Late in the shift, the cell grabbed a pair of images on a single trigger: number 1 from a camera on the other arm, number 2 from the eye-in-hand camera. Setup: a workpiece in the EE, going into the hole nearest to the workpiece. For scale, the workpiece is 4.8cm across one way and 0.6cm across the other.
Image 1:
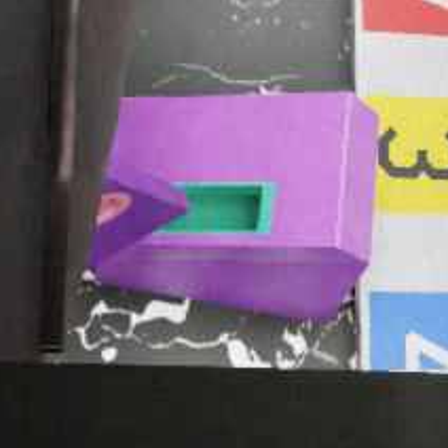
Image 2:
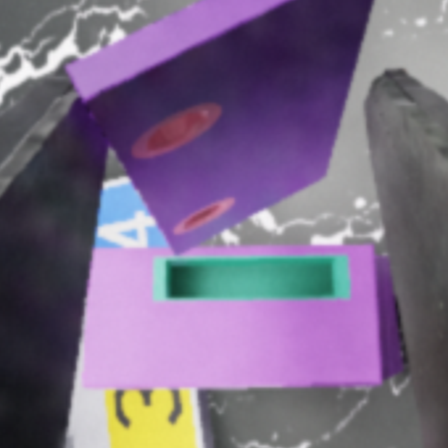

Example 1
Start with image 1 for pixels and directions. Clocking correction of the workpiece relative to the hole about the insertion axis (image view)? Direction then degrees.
CW 28 deg
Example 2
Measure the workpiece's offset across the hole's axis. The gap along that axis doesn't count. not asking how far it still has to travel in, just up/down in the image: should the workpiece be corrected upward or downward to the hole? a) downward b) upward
b
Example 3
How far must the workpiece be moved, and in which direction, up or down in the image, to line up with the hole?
14.3 mm up
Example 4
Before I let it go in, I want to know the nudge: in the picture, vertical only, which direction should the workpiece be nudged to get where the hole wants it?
Up
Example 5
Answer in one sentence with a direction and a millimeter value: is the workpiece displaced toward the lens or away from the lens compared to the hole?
It is displaced 4.5 mm toward the lens.
